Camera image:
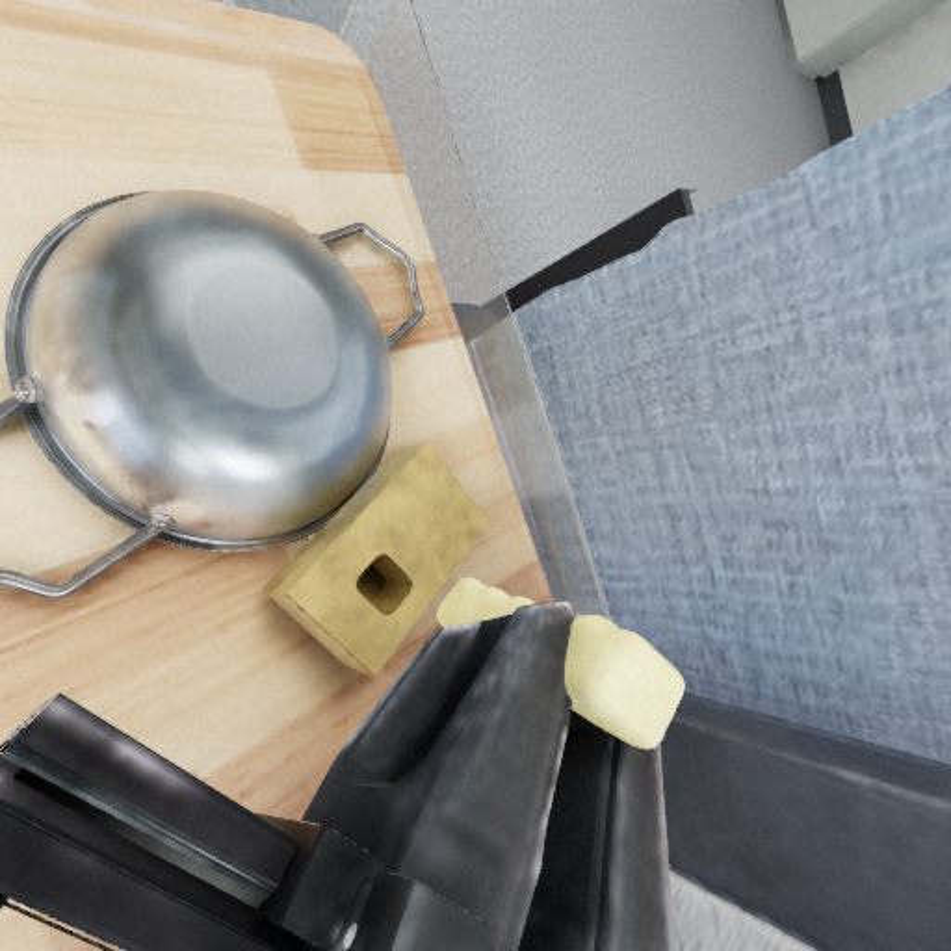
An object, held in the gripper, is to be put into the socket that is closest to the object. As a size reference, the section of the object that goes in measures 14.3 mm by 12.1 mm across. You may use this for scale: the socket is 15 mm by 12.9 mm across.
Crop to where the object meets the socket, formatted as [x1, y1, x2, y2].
[170, 350, 700, 880]
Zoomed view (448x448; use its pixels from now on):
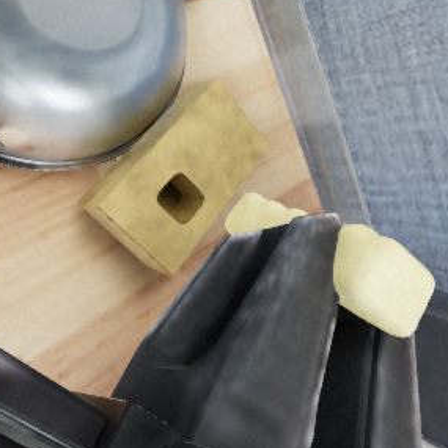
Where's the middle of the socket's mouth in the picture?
(181, 198)
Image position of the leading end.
(251, 220)
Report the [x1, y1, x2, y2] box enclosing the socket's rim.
[157, 172, 204, 224]
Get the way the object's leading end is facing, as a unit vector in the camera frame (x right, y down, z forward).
[-0.43, 0.05, 0.90]
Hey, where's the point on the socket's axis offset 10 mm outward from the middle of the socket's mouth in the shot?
(196, 200)
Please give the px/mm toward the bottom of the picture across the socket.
3.1
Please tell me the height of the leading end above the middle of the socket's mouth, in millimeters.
36.1 mm
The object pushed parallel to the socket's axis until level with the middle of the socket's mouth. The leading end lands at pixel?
(184, 209)
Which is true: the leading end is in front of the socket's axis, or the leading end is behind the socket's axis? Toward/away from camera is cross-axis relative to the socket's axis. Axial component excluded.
behind
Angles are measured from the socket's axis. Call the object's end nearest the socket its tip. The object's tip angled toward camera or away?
away
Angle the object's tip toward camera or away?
toward
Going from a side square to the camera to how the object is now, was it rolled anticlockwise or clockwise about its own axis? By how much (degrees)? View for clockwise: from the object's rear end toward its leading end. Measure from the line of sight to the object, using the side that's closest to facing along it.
clockwise, 11 deg
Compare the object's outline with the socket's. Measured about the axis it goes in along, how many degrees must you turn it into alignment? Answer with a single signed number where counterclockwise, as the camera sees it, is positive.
-8 degrees
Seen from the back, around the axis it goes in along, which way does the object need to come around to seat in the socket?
Clockwise
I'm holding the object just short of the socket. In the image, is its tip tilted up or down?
Up
